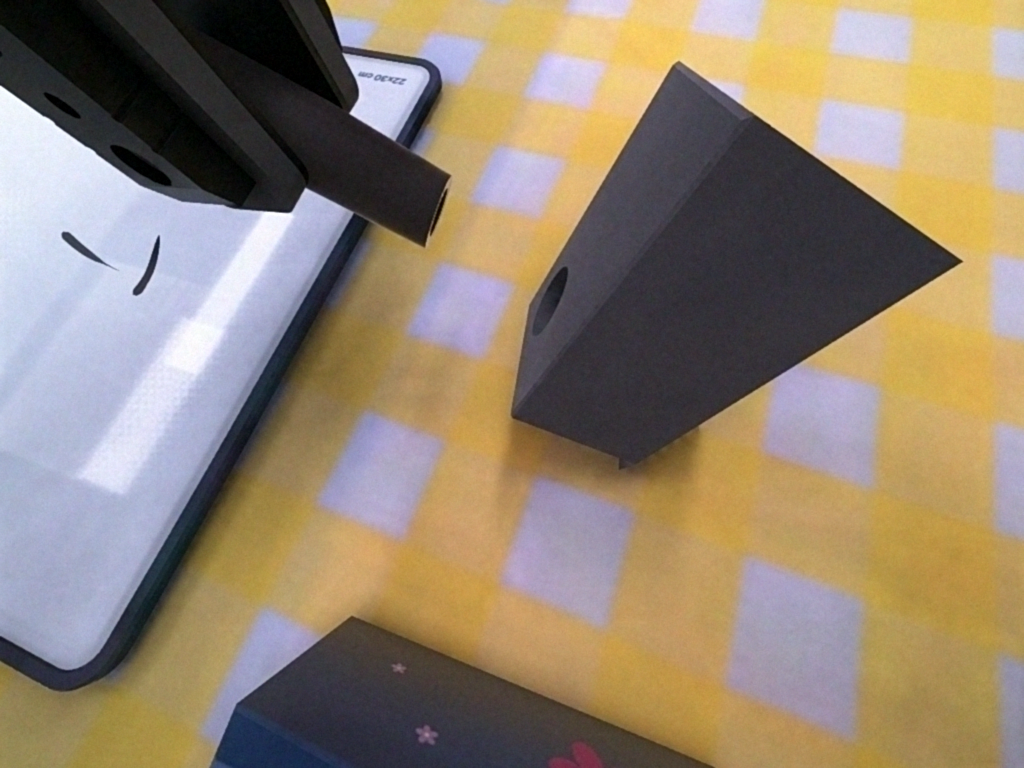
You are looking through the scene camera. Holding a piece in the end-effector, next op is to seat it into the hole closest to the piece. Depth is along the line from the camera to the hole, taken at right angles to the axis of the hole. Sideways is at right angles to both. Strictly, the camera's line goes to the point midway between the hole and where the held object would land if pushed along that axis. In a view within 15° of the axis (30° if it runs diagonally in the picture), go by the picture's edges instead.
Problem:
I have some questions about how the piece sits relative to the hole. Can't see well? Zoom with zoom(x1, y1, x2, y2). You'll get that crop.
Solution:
zoom(100, 0, 650, 550)
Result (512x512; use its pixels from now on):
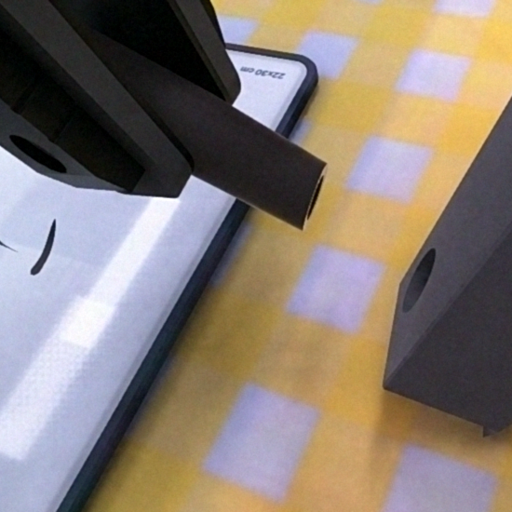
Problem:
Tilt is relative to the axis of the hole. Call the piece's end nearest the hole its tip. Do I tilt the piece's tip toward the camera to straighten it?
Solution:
Yes.
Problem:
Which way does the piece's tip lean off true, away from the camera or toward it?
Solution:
Away
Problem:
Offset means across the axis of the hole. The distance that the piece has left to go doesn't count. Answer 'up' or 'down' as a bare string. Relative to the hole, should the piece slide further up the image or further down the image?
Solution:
down
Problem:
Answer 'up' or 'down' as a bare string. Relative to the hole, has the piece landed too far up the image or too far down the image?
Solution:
up
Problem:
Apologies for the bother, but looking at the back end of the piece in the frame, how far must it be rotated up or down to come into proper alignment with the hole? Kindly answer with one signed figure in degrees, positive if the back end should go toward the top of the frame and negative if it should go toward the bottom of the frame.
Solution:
-2°
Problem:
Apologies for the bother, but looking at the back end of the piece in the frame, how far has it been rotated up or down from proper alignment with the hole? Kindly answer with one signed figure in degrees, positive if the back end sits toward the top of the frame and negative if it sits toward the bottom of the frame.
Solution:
+2°
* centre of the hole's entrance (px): [418, 280]
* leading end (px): [317, 198]
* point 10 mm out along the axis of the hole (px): [379, 262]
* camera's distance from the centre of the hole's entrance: 8.0 cm
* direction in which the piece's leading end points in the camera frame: [0.88, 0.36, 0.31]
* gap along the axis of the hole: 27.9 mm
